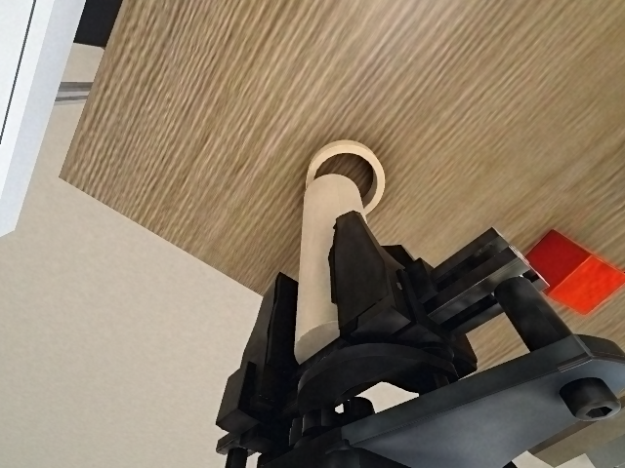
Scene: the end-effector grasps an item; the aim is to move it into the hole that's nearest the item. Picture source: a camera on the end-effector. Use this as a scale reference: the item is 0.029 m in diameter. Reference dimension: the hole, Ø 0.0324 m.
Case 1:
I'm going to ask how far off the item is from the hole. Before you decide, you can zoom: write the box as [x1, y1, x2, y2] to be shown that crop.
[260, 120, 420, 280]
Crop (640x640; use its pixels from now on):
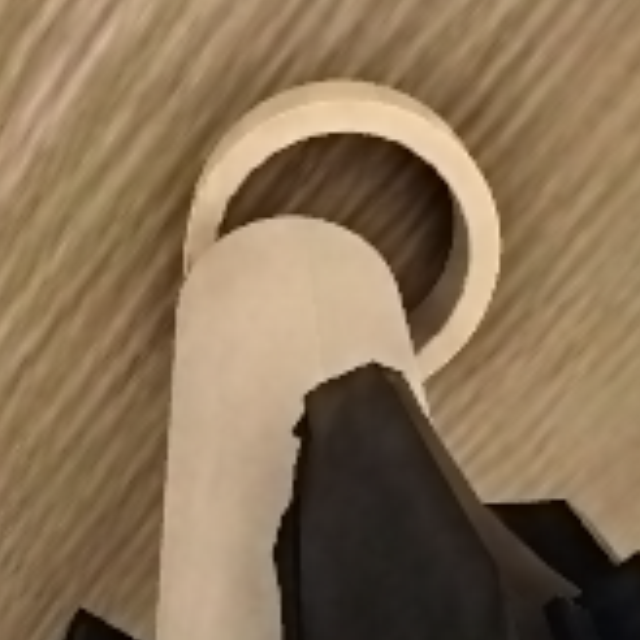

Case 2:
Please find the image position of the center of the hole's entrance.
x=341, y=260

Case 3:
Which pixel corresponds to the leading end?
x=288, y=319

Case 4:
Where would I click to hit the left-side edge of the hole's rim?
x=215, y=275

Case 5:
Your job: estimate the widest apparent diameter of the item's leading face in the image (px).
224 px

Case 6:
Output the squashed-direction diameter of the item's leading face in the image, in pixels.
196 px

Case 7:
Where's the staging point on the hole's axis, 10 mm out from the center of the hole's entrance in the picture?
x=345, y=285

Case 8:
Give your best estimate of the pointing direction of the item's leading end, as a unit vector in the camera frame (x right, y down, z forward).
[0.01, -0.57, 0.82]

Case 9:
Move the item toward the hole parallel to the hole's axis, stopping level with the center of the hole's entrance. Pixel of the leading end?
x=288, y=311

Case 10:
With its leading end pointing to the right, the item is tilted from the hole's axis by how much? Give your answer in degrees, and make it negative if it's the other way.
-1

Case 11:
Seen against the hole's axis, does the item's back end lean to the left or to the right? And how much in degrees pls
right, 1 degree

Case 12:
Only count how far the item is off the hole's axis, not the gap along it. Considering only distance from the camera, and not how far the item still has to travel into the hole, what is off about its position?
It is too far from the camera

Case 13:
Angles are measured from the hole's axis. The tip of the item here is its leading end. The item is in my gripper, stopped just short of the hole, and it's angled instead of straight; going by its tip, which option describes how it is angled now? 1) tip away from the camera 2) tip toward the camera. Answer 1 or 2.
2

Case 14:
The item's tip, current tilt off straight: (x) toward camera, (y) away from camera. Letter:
x
